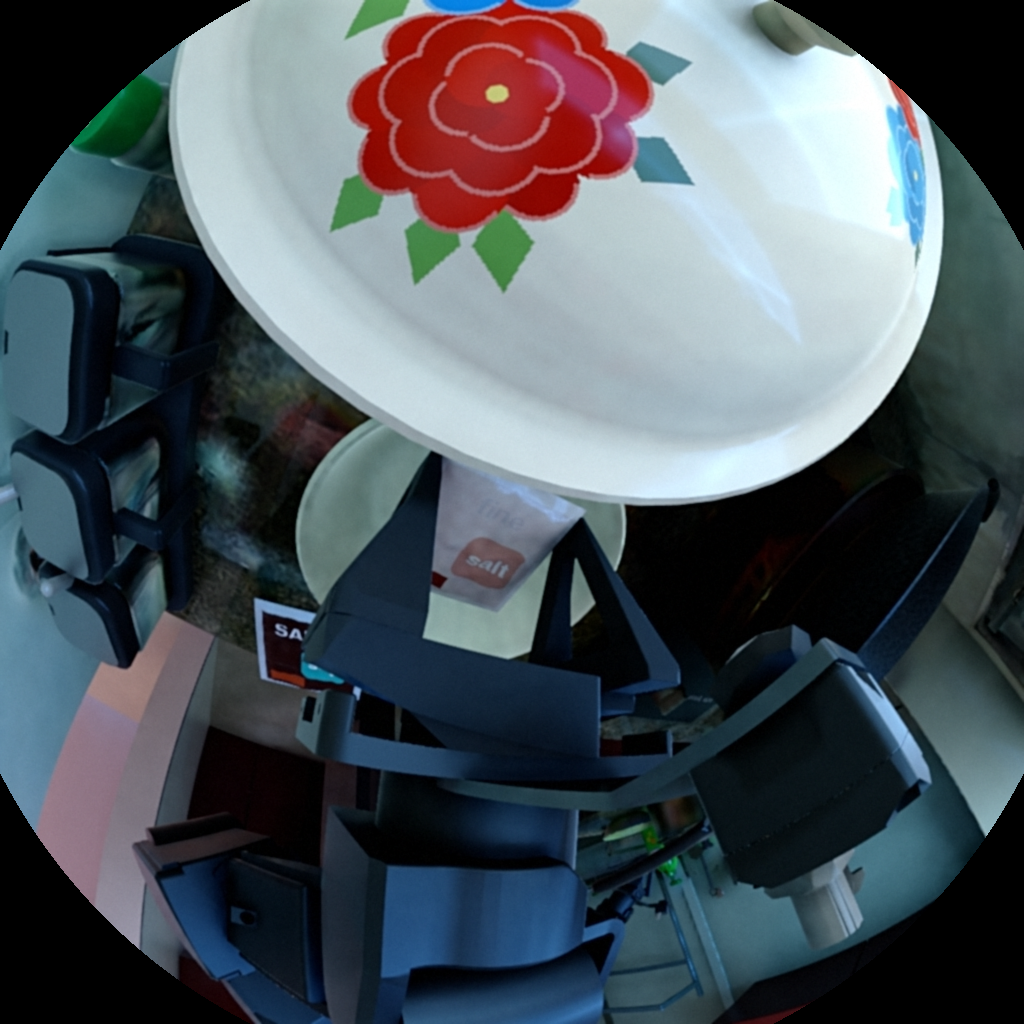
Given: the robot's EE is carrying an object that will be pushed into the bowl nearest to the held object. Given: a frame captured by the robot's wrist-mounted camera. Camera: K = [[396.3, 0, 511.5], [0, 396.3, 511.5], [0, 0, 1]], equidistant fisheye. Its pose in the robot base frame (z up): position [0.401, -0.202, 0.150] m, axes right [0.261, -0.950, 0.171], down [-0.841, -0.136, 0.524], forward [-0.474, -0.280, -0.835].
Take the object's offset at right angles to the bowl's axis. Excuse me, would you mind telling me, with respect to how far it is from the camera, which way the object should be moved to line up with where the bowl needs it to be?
Farther from the camera

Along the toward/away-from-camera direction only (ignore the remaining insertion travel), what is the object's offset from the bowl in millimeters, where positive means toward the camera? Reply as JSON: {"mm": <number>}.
{"mm": 20.9}

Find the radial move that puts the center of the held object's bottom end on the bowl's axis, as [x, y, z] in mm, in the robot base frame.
[-21.7, -1.0, 0.0]

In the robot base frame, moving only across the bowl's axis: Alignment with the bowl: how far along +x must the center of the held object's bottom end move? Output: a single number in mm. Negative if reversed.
-21.7

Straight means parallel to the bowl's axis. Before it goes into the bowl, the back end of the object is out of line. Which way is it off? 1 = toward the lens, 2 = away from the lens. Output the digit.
2

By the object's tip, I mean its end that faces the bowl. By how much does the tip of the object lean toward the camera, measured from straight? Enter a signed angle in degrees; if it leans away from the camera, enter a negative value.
5°

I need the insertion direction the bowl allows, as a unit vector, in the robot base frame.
[0.00, 0.00, -1.00]

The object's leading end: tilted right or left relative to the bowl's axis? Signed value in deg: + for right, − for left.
+2

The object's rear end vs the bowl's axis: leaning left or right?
left

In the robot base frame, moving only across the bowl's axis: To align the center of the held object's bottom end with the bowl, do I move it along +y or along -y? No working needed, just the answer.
-y

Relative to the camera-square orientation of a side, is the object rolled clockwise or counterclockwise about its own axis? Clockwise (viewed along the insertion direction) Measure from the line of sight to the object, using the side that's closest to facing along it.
clockwise

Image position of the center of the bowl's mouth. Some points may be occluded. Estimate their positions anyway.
(465, 565)

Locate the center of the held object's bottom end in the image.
(475, 543)

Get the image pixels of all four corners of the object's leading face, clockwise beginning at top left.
(444, 442), (586, 510), (497, 612), (372, 572)

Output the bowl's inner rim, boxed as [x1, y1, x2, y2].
[302, 404, 620, 664]

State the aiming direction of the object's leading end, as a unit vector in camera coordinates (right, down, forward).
[-0.14, -0.60, 0.79]

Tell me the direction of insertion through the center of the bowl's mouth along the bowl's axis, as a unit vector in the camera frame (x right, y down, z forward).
[-0.17, -0.52, 0.83]

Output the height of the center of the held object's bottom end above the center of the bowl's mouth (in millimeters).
11.7

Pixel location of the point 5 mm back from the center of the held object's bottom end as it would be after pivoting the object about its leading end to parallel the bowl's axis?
(476, 550)

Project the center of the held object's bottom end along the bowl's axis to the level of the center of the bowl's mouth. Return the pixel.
(472, 527)
